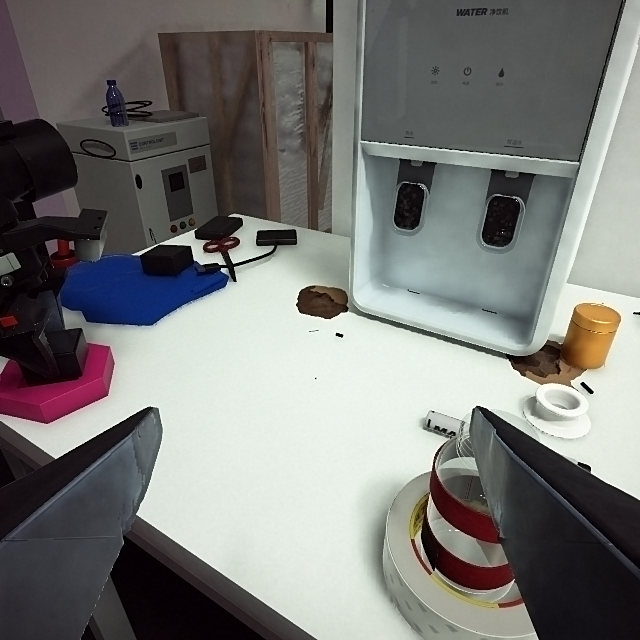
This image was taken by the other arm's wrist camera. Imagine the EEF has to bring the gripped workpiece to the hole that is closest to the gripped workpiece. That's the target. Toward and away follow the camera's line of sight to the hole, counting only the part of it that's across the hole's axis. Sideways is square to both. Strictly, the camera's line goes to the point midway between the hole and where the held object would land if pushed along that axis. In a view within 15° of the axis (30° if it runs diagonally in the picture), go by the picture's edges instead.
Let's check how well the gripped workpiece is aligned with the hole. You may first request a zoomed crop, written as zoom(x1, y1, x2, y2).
zoom(10, 270, 160, 420)
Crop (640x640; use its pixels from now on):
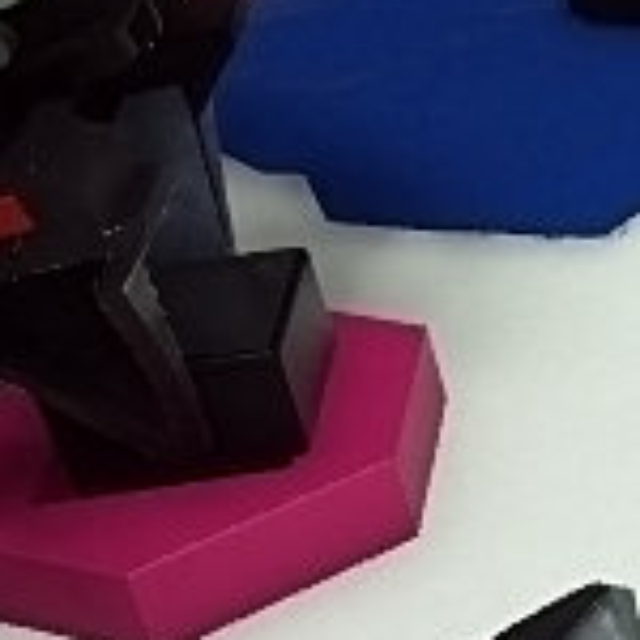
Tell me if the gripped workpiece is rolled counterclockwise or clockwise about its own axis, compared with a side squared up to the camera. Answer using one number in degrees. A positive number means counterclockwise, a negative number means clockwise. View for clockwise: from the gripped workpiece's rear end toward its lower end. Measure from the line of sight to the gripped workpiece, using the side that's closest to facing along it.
-19
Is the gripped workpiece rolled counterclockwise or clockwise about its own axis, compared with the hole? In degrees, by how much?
1° counterclockwise
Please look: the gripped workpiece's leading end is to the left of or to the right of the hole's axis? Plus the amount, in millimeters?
5 mm right
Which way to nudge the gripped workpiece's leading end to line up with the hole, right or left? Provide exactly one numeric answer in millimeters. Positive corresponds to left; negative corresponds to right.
5
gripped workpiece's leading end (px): (213, 416)
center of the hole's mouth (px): (187, 420)
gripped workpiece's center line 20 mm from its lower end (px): (188, 347)
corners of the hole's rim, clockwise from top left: (90, 375), (330, 342), (291, 468), (26, 507)
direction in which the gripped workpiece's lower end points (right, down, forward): [0.00, 0.86, 0.51]
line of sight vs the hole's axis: 59°
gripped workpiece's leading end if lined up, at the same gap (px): (186, 418)
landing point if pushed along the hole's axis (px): (213, 418)
